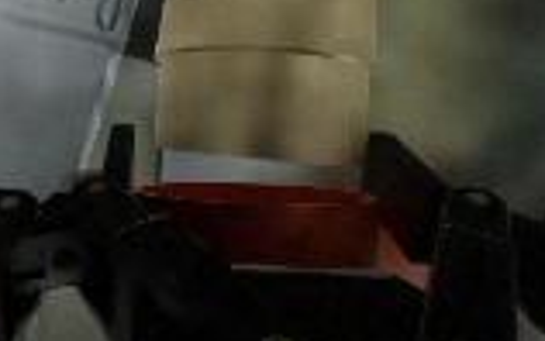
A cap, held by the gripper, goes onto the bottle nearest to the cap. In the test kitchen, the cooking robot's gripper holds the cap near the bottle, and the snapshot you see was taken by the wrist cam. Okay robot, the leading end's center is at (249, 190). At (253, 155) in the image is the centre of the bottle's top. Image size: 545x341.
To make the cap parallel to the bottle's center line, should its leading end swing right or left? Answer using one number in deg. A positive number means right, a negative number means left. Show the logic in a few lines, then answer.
Leading end at (249, 190)
20 mm back along its center line: (249, 256)
If it were straight, that would be at (245, 256)
The difference has a component of 4.2 px right
At about 3.33 px/mm, that's 4.2 / 3.33 = 1.3 mm
Its rear end leans asin(1.3 / 20) = 4° that way, so its leading end points left
=> +4
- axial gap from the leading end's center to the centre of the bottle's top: 10.6 mm
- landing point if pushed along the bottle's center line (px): (252, 156)
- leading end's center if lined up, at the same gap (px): (251, 187)
